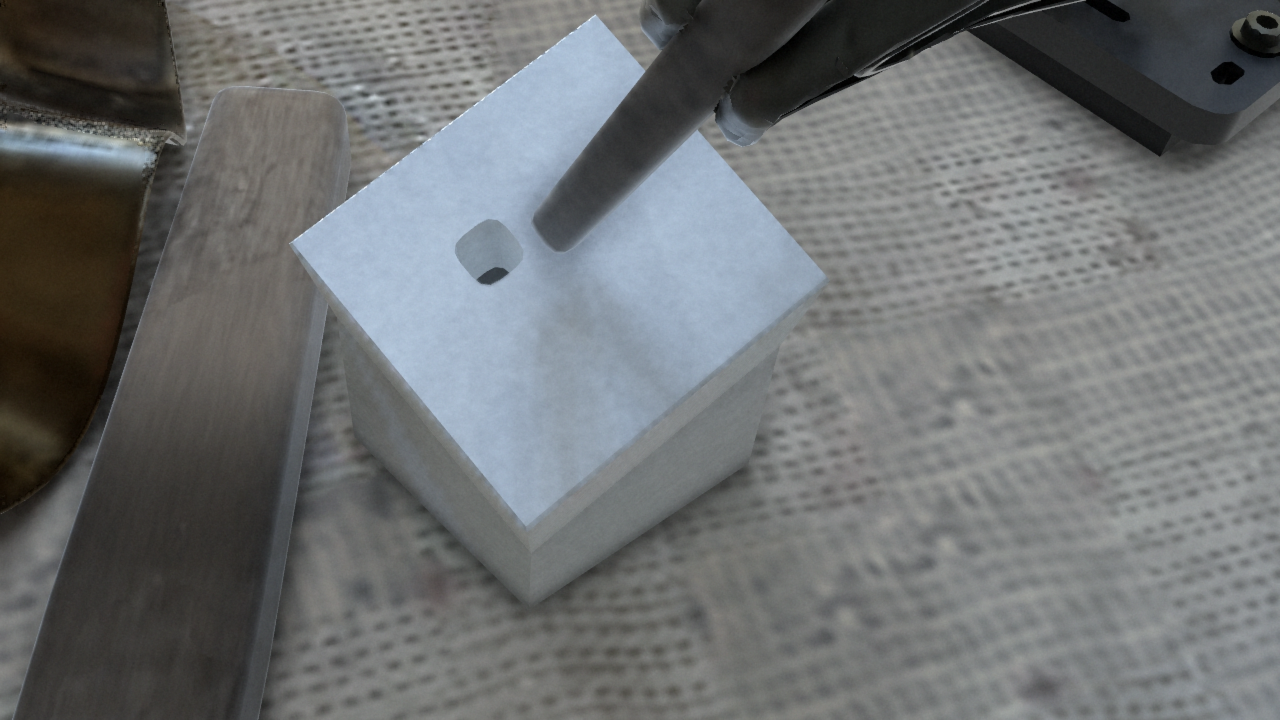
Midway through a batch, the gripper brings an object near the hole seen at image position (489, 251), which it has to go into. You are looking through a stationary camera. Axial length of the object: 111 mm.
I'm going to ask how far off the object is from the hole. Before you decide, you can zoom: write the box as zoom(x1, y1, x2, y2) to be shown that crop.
zoom(410, 10, 740, 340)
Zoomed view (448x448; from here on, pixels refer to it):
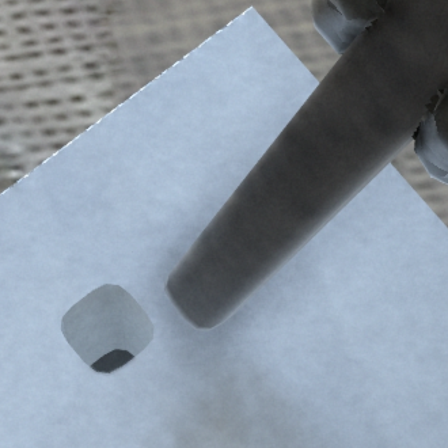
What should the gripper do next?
Swing the object's tail end 11 degrees to the left and 5 degrees away from the viewer, pivoting on its leading end. Move the object 10.0 mm to the left. Then push it straight in.
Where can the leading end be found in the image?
(203, 292)
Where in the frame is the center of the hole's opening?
(107, 328)
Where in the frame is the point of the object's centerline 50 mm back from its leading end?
(344, 137)
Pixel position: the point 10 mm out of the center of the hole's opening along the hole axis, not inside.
(103, 299)
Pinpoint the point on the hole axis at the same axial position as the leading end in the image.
(103, 299)
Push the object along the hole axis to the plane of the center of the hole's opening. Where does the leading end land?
(202, 321)
